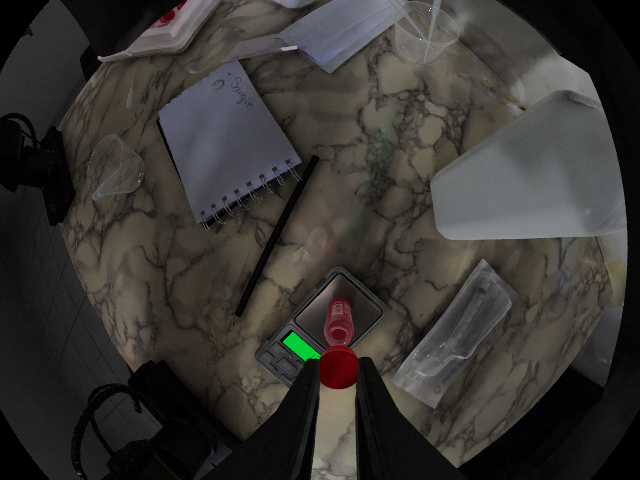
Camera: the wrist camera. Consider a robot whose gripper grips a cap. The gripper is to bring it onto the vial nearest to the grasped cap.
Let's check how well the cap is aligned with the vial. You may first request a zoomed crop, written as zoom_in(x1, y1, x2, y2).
zoom_in(270, 270, 380, 380)
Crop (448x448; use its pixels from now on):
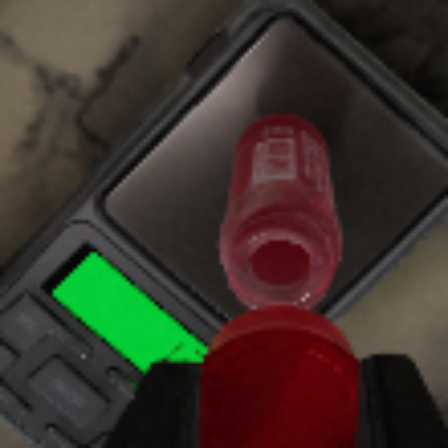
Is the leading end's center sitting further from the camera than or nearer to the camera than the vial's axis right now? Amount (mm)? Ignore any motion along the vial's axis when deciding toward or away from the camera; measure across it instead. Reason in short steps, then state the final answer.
Leading end at (279, 372), vial at (280, 270)
Gap along the axis ≈ 41.2 mm
Pushed straight on, it lands at (281, 238)
Its miss has a component of 31.6 px nearer to the camera
Scale that way ≈ 6.35 px/mm
Offset = 31.6 / 6.35 = 5.0 mm
Answer: nearer, 5.0 mm
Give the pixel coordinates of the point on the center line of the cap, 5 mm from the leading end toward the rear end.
(279, 394)
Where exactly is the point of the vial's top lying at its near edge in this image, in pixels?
(280, 219)
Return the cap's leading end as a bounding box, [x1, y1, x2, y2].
[203, 304, 356, 436]
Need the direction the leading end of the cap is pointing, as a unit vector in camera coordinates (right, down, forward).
[0.08, 0.02, 1.00]
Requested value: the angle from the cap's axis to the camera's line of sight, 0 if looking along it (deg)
27°
